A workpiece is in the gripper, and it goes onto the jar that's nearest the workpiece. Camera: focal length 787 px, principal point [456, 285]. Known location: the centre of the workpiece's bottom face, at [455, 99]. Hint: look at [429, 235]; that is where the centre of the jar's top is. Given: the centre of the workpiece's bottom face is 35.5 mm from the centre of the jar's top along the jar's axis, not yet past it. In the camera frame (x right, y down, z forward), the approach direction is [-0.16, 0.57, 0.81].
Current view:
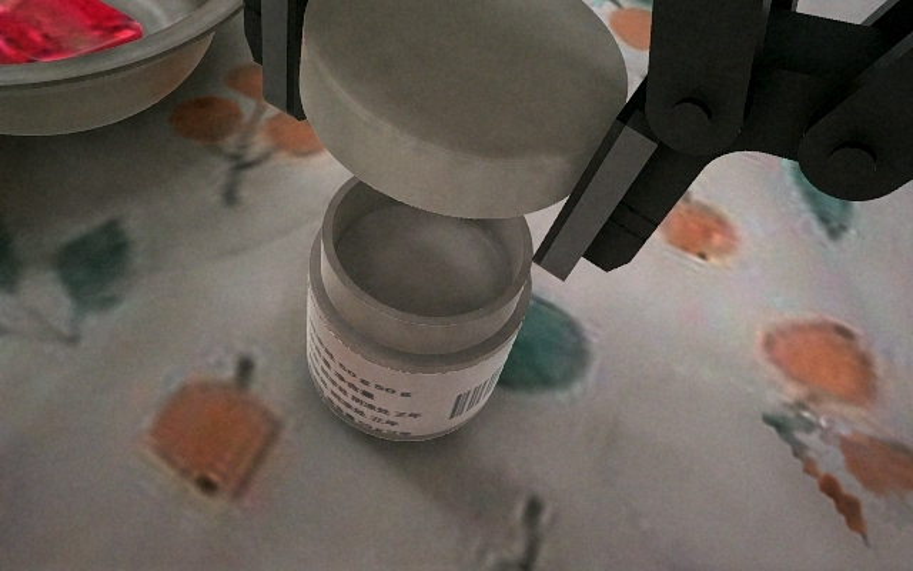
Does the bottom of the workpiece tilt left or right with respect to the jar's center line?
Left
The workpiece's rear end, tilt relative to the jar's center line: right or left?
Right
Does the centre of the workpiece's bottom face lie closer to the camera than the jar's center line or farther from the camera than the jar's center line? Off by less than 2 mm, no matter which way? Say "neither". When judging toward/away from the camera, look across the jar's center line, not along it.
neither
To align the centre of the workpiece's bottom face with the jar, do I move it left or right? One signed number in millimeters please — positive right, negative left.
1
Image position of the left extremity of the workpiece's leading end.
[304, 57]
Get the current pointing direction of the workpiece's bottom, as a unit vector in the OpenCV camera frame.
[-0.22, 0.56, 0.80]
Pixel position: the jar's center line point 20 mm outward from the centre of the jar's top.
[444, 166]
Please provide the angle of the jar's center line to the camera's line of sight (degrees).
39 degrees
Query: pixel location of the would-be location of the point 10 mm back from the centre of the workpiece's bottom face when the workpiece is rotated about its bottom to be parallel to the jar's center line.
[466, 50]
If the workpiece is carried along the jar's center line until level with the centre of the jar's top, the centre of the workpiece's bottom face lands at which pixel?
[427, 232]
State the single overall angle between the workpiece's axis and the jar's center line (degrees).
3 degrees
